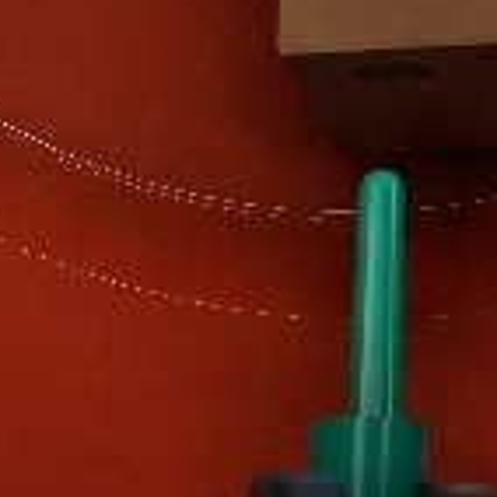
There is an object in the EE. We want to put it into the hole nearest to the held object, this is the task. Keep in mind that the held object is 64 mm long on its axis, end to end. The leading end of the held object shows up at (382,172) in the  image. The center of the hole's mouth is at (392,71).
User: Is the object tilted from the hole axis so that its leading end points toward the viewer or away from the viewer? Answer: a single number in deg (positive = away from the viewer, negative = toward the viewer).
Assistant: 6

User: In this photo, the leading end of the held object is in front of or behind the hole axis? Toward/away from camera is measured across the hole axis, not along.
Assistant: in front

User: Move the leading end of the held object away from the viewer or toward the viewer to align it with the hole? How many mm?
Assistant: away, 2 mm
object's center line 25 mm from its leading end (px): (373,464)
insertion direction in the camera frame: [0.04, -1.00, 0.01]
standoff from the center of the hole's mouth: 9 mm
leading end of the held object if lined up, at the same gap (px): (388,178)
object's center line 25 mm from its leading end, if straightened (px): (370,468)
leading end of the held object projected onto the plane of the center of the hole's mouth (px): (386,64)
